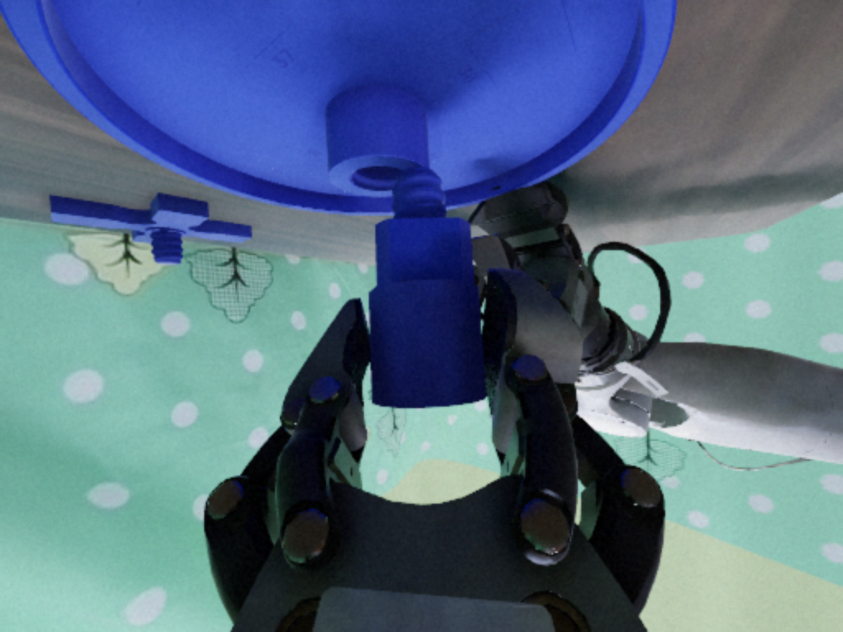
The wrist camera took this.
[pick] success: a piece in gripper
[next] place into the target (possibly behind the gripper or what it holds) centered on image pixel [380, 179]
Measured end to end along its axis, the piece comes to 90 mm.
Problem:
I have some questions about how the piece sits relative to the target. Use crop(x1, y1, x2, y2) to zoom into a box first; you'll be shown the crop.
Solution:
crop(320, 120, 590, 390)
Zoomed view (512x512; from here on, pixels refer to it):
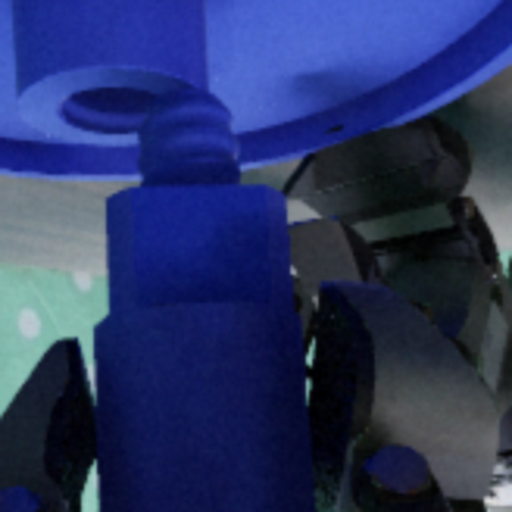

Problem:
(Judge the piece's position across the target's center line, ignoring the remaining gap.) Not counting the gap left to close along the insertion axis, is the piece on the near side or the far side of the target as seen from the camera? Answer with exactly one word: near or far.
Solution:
near

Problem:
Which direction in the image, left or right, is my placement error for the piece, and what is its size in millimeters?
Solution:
Right, 16 mm

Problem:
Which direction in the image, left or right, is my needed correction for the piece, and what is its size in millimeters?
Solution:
Left, 16 mm

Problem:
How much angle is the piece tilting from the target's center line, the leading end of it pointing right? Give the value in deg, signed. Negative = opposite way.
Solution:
0

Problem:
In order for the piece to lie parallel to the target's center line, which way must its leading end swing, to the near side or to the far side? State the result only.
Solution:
Near side

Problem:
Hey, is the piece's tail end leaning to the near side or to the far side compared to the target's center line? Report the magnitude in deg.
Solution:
9° to the near side

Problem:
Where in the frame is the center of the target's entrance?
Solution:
[116, 113]

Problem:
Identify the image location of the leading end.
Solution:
[185, 109]

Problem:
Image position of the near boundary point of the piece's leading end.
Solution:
[187, 84]

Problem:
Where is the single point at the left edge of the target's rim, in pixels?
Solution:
[59, 114]

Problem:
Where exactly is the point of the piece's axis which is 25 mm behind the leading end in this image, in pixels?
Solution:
[191, 217]

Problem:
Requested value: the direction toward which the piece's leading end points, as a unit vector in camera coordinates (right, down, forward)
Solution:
[-0.05, -0.99, 0.13]

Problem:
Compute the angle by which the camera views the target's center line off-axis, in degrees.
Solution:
68

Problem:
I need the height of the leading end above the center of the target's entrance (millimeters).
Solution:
2

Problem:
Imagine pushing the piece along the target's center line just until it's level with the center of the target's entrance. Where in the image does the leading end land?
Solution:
[185, 99]

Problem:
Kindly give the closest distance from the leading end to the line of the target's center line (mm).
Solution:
17
